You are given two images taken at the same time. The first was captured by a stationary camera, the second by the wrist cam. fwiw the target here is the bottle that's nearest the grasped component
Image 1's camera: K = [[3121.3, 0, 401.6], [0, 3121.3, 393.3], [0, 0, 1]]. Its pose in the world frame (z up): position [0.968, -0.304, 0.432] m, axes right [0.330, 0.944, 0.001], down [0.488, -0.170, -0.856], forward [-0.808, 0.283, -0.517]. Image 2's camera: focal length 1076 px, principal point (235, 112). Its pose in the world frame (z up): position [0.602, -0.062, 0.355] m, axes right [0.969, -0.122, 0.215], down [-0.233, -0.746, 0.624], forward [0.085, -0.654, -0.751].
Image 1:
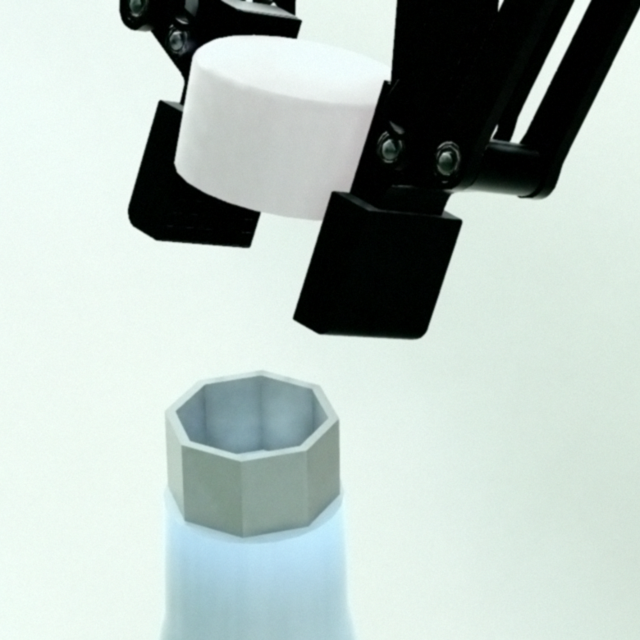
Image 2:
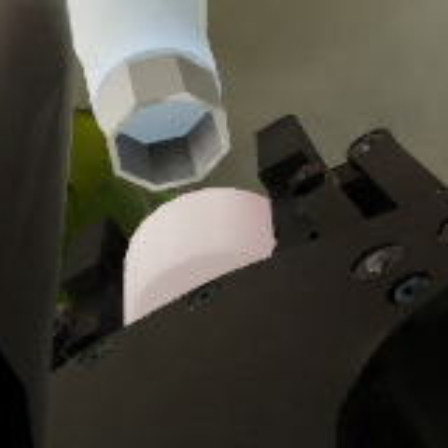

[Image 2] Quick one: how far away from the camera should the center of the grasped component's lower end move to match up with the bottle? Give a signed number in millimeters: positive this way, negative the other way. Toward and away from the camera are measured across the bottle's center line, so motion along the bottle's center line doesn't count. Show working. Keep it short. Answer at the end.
Image 2: leading end at (217, 267), bottle at (169, 143)
Image 1: leading end at (284, 181), bottle at (251, 414)
Let g be the gap along the axis, d the offset away from image 2's camera, and s the offset to the right in image 2
s ≈ 2.4 mm
In image 2 it looks 21.4 mm out along the axis: 0.67 g + 0.74 d - 0.01 s = 21.4
In image 1 it looks 31.4 mm out along the axis: 0.85 g - 0.16 d - 0.5 s = 31.4
Solving: g = 37.4 mm, d = -4.9 mm
Final answer: 4.9
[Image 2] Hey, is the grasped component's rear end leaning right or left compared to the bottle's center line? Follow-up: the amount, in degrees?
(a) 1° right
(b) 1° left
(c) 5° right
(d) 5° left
d
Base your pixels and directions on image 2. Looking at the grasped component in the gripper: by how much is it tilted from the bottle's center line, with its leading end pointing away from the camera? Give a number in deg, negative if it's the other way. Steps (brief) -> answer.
Leading end at (217, 267)
10 mm back along its center line: (222, 305)
If it were straight, that would be at (230, 314)
The difference has a component of 9.5 px toward the camera
At about 4.13 px/mm, that's 9.5 / 4.13 = 2.3 mm
Its rear end leans asin(2.3 / 10) = 13° that way, so its leading end points away from the camera
Final answer: 13
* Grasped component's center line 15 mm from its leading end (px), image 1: (303, 75)
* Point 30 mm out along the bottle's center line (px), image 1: (246, 227)
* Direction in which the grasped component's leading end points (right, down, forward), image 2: [-0.09, -0.46, 0.89]
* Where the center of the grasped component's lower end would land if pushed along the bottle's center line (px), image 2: (177, 121)
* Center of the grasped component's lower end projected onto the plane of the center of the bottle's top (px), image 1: (289, 416)
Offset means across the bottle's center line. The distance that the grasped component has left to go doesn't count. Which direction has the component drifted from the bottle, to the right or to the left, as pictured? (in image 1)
It has drifted to the right.
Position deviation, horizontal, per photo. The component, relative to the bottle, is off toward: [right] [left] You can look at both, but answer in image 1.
Right
